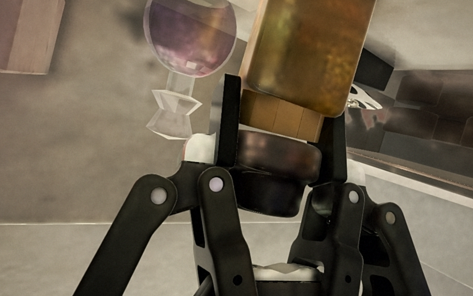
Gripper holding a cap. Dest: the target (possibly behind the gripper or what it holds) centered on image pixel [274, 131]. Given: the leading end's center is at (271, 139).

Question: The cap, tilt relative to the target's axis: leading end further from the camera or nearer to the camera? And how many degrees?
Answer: 10° further
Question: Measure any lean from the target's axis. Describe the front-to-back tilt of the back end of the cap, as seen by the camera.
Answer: Leaning toward the camera
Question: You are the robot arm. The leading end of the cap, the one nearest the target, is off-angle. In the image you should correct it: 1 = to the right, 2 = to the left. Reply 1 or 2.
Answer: 1
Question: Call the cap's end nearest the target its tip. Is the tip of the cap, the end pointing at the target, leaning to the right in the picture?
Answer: No
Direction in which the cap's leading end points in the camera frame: [0.20, -0.97, 0.15]
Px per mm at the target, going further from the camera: 0.1
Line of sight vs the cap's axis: 83°
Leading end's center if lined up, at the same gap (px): (272, 140)
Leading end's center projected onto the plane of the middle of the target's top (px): (273, 131)
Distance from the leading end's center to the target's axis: 1 mm
